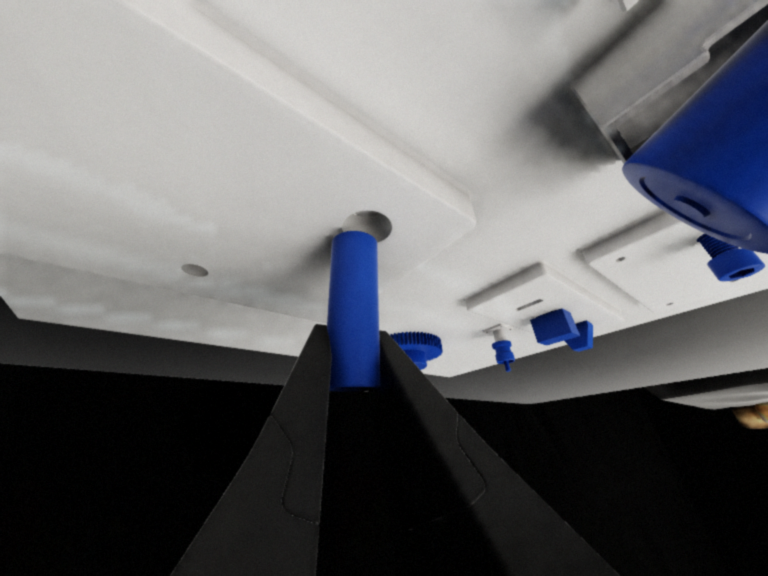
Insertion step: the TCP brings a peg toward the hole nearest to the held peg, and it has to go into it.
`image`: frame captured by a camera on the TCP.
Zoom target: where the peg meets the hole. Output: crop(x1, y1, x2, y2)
crop(200, 130, 500, 430)
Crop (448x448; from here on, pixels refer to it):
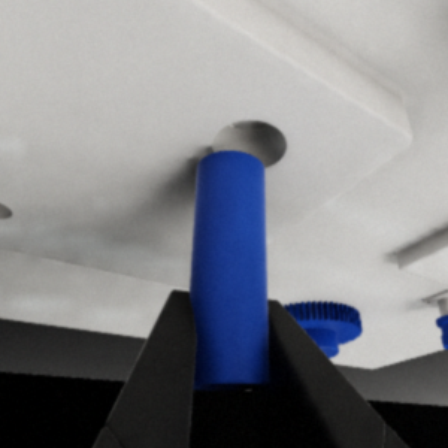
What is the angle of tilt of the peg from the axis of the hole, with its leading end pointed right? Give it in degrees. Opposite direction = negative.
1.1
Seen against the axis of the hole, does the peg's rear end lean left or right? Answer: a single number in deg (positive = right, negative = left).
-1.1
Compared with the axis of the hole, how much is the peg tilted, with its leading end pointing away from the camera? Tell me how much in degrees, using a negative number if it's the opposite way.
-5.3
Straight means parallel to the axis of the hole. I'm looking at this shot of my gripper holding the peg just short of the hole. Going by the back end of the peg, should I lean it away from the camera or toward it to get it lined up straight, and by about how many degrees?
Toward the camera, 5.3°
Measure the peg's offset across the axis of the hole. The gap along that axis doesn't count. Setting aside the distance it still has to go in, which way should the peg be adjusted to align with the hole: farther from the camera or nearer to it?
Nearer
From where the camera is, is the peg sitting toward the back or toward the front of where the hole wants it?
back
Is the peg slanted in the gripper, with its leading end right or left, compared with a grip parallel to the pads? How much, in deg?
left, 0.7 degrees
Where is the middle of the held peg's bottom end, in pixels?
(231, 169)
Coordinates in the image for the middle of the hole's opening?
(249, 147)
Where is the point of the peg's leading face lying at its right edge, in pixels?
(265, 169)
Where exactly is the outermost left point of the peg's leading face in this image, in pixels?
(197, 168)
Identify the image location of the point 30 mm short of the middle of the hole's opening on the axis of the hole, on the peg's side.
(253, 265)
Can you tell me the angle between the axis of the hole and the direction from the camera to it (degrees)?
48.3 degrees
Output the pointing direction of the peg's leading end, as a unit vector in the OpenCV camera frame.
[-0.03, -0.91, 0.42]
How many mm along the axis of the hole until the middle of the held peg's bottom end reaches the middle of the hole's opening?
1.8 mm
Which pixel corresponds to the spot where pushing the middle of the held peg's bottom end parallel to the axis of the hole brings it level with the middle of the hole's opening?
(231, 163)
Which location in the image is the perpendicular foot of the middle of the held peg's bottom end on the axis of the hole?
(249, 153)
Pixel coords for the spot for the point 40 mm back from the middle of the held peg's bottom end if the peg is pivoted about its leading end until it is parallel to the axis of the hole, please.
(231, 334)
